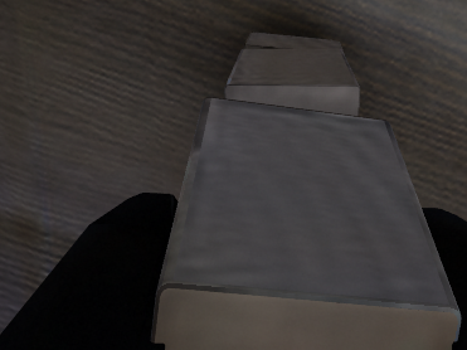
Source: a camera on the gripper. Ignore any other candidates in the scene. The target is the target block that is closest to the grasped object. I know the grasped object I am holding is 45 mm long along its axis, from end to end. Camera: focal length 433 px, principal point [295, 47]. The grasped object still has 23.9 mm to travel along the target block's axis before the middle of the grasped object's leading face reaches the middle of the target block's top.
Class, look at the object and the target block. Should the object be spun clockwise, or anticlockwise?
anticlockwise
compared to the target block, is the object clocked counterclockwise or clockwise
clockwise
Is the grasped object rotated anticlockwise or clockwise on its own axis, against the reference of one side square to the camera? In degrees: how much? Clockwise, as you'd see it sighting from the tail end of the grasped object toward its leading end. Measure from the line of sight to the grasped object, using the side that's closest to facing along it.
5° clockwise
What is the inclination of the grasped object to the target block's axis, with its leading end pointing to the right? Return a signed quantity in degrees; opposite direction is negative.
0
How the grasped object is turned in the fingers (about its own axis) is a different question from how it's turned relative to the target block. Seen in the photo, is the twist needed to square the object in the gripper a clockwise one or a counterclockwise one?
It's a counterclockwise twist.
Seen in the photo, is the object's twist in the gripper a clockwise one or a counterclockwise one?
It's a clockwise twist.
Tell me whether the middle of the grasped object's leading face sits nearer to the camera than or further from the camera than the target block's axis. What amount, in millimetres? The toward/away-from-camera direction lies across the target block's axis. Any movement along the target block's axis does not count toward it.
6.3 mm nearer
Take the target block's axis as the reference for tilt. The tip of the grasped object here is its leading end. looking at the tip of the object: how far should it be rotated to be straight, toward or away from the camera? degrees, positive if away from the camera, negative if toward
+11°
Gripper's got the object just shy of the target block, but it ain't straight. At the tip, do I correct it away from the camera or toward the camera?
Away
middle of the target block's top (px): [292, 143]
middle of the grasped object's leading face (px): [288, 176]
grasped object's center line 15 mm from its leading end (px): [285, 250]
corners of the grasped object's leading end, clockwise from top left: [204, 94], [392, 114], [357, 244], [199, 229]
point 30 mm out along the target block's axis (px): [289, 230]
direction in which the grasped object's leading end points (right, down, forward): [0.01, -0.44, 0.90]
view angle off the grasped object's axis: 43°
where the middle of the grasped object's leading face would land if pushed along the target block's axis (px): [290, 118]
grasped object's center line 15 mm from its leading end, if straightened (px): [285, 234]
